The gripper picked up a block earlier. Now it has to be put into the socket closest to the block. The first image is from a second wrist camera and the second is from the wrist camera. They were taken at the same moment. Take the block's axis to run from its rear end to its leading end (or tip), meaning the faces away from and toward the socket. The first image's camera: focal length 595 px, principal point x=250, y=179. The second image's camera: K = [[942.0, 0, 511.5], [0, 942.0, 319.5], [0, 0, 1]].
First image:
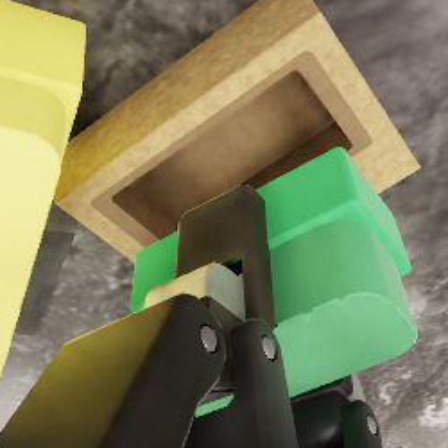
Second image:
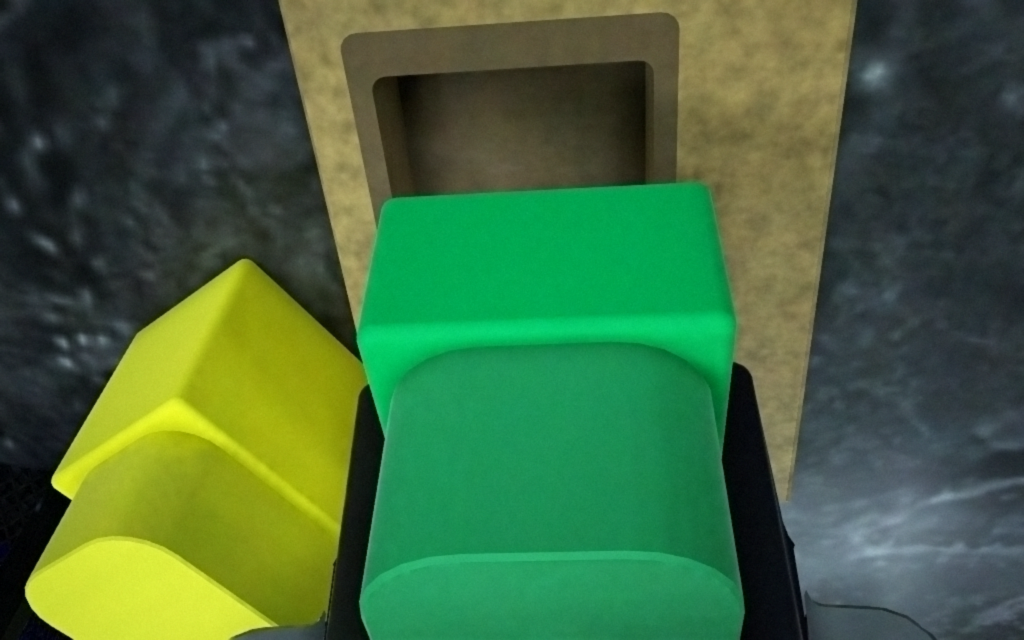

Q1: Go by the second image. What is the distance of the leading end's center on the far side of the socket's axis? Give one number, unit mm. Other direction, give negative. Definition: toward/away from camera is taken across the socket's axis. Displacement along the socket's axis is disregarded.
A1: -2.1
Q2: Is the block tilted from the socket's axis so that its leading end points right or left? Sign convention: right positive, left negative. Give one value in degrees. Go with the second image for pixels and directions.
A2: -1
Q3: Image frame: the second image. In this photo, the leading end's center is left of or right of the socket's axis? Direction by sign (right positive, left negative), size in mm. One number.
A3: 4.3
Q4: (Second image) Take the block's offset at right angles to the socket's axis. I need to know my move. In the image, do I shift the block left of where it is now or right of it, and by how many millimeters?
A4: Left of it, 4.3 mm
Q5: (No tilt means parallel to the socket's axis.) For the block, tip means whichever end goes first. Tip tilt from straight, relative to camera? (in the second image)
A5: 7° toward the camera.
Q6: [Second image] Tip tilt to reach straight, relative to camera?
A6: 7° away from the camera.
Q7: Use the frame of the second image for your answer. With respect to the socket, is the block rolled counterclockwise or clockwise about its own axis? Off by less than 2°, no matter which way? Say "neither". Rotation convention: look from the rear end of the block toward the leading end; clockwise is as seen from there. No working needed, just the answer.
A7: neither
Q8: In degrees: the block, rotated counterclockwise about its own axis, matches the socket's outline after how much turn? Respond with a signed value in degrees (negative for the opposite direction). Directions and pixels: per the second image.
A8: 0
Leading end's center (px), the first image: x=263, y=235
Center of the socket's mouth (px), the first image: x=233, y=172
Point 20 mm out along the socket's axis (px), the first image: x=245, y=216
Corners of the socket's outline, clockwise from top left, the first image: x=108, y=198, x=296, y=67, x=354, y=146, x=181, y=257
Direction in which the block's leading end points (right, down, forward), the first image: [-0.08, -0.68, 0.73]
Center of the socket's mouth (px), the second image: x=530, y=292
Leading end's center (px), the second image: x=559, y=404
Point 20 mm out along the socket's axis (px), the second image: x=525, y=386
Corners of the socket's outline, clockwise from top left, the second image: x=369, y=77, x=654, y=59, x=651, y=454, x=441, y=460
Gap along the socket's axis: 25.4 mm
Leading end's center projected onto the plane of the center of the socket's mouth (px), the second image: x=561, y=281
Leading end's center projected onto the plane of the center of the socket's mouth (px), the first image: x=246, y=178
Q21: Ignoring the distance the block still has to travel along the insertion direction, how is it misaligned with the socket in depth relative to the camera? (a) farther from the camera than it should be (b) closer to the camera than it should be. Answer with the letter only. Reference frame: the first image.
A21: a
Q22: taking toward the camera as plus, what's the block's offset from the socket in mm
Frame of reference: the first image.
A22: -3.4 mm
